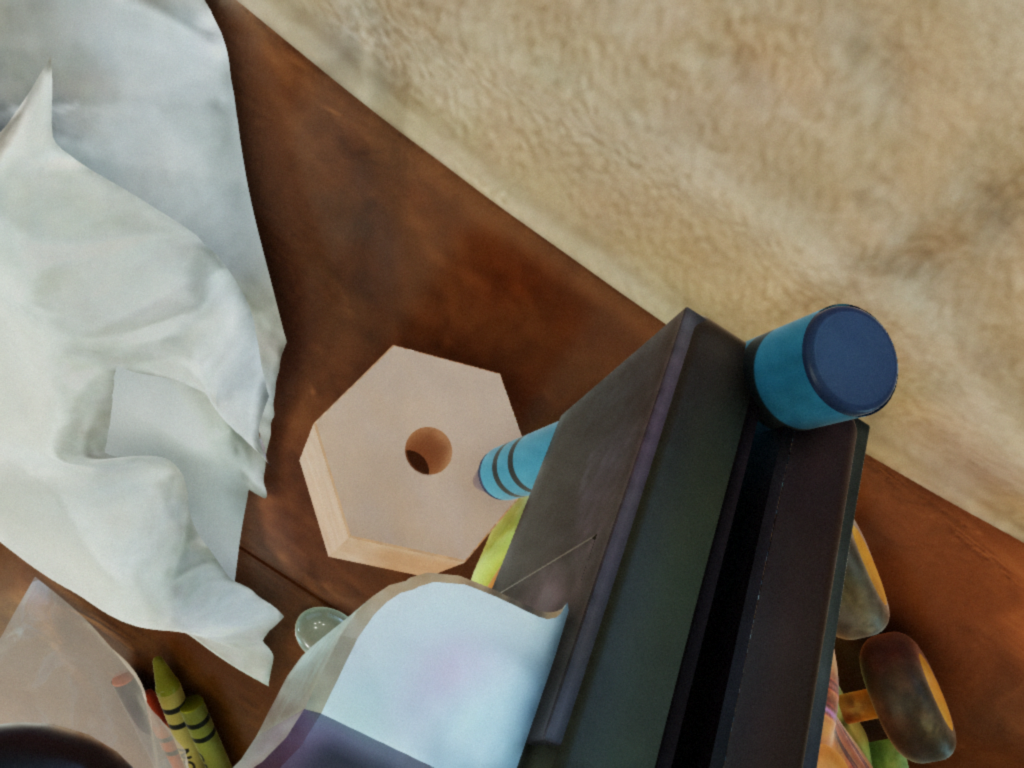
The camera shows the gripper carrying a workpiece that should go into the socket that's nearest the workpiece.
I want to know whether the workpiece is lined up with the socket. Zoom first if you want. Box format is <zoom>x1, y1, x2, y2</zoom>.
<zoom>290, 390, 600, 700</zoom>
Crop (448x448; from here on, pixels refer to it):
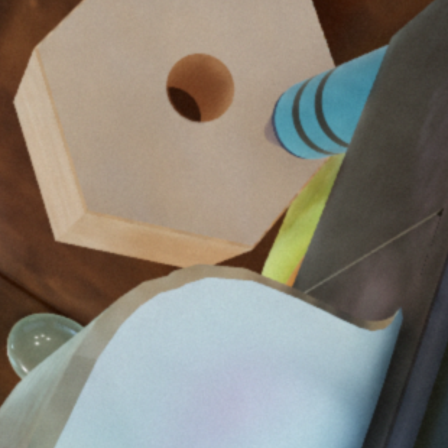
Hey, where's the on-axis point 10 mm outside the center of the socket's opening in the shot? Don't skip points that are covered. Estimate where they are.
(217, 70)
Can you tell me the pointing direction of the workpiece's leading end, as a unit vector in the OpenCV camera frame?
[-0.32, 0.20, 0.93]
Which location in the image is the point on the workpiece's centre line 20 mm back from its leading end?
(338, 111)
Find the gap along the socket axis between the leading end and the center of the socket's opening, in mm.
27.6 mm
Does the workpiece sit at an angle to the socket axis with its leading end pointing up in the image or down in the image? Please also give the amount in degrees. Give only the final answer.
Up, 5°
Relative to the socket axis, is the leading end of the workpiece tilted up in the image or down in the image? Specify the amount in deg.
Up, 5°
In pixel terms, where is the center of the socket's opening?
(200, 87)
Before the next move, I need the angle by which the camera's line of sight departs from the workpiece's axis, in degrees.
18°
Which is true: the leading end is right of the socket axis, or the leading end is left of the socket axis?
Right
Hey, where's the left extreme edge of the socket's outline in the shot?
(165, 85)
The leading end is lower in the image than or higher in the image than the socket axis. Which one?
Lower
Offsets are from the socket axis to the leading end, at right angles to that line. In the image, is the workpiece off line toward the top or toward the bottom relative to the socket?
Toward the bottom
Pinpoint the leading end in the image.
(275, 131)
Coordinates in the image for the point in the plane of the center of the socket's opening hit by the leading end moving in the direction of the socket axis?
(217, 170)
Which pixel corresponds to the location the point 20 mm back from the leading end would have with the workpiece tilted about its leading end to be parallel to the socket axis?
(331, 93)
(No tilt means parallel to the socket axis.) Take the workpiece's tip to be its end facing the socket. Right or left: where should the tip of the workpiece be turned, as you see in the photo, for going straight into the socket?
right
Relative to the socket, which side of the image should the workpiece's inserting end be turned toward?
Right
